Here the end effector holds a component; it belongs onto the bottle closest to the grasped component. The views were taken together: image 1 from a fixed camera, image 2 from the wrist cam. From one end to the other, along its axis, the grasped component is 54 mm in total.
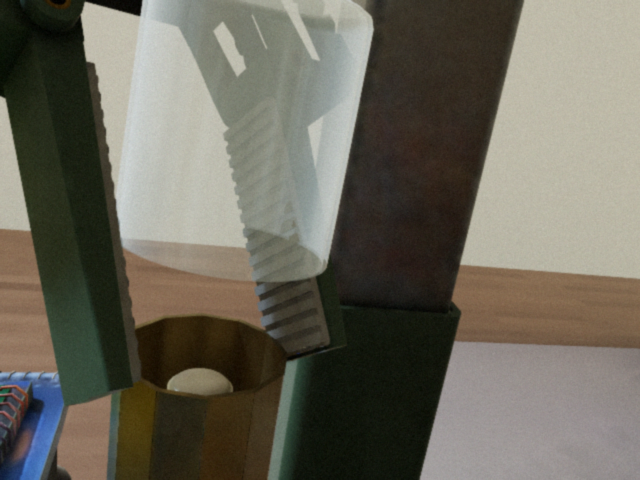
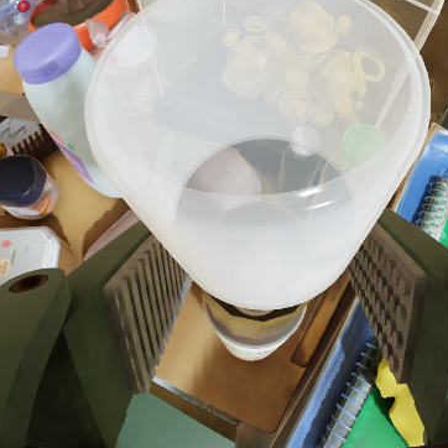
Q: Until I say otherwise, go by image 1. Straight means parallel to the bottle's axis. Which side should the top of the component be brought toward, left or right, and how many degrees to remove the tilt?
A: Left, 3°
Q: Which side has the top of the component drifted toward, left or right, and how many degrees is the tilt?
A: Right, 3°
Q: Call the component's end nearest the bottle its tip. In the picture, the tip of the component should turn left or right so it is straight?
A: right
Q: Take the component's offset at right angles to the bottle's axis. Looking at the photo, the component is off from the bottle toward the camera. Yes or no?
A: Yes
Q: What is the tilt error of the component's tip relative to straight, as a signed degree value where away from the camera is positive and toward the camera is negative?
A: -4°
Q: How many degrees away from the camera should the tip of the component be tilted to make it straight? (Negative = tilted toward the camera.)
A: 4°
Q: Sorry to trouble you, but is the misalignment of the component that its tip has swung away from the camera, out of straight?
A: No
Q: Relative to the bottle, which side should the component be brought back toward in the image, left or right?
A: Left
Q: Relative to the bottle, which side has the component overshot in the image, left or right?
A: Right
